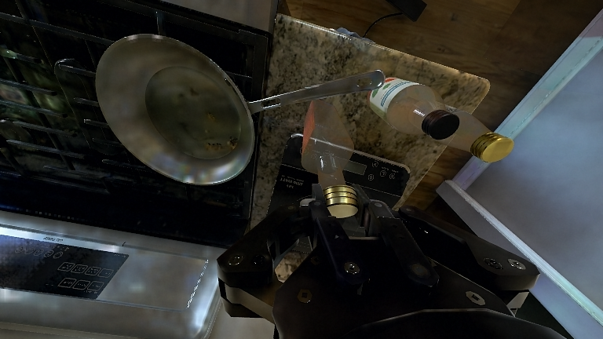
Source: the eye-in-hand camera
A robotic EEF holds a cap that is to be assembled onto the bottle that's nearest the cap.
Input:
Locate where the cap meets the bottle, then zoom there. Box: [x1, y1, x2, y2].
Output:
[280, 130, 380, 230]
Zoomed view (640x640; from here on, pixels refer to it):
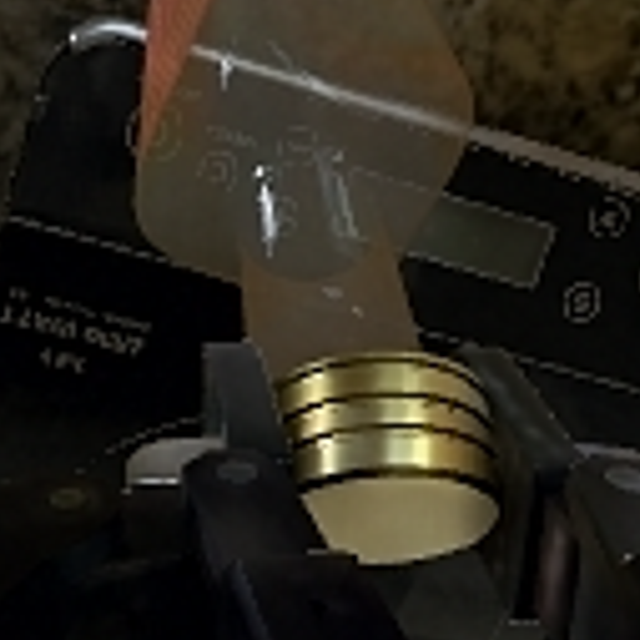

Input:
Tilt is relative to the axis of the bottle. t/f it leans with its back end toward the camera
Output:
false

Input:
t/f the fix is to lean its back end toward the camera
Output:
true

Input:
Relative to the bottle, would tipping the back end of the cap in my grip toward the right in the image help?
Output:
Yes

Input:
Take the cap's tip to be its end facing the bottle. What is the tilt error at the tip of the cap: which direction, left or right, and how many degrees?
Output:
Right, 4°
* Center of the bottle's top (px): [337, 383]
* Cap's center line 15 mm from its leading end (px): [380, 511]
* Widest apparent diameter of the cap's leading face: 231 px
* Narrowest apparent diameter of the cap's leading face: 105 px
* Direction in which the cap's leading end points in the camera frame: [0.01, -0.82, 0.58]
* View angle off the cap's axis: 63°
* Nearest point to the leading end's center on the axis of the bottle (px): [342, 410]
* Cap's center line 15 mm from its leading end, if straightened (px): [384, 486]
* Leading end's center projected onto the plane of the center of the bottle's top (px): [362, 380]
